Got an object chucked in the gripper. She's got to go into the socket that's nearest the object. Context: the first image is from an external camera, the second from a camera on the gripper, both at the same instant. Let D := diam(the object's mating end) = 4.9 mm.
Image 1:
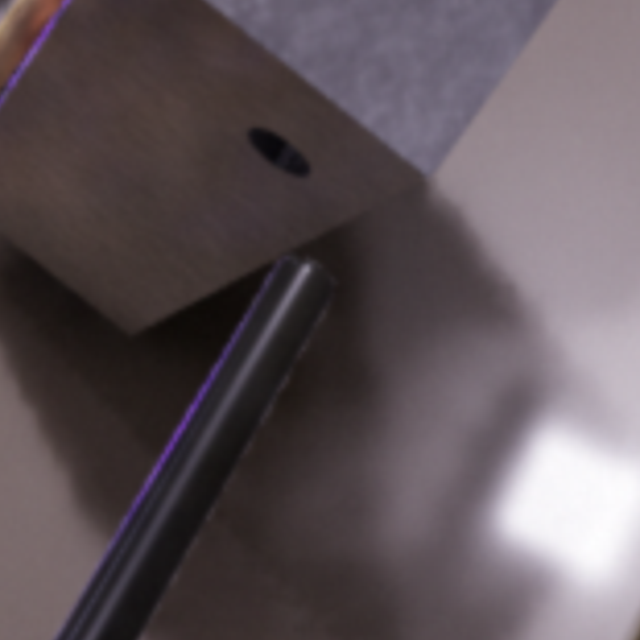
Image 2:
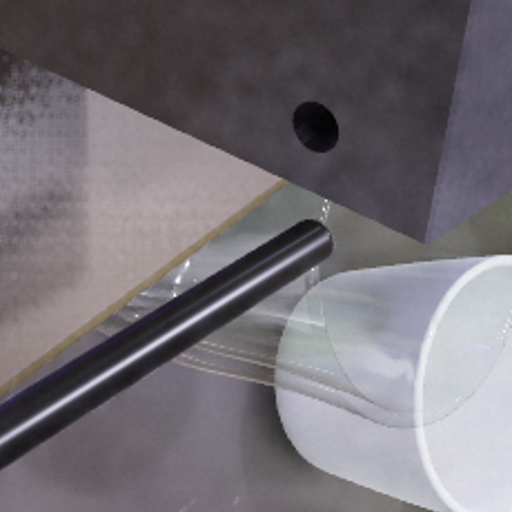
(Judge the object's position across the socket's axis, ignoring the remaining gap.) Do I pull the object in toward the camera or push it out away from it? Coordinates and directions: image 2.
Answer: Push it out away from the camera, 1 mm.

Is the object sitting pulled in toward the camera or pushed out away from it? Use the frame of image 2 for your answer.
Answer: Pulled in toward the camera, 1 mm.

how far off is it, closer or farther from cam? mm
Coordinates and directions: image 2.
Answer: closer, 1 mm

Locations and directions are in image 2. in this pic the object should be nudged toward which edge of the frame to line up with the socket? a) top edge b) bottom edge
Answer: a

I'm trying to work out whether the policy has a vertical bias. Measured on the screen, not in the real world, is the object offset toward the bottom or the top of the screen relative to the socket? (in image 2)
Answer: Bottom

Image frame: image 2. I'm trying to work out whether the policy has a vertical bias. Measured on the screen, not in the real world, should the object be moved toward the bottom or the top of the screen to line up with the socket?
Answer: Top

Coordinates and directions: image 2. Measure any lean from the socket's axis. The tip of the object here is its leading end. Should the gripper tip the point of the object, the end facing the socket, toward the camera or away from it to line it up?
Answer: Away from it
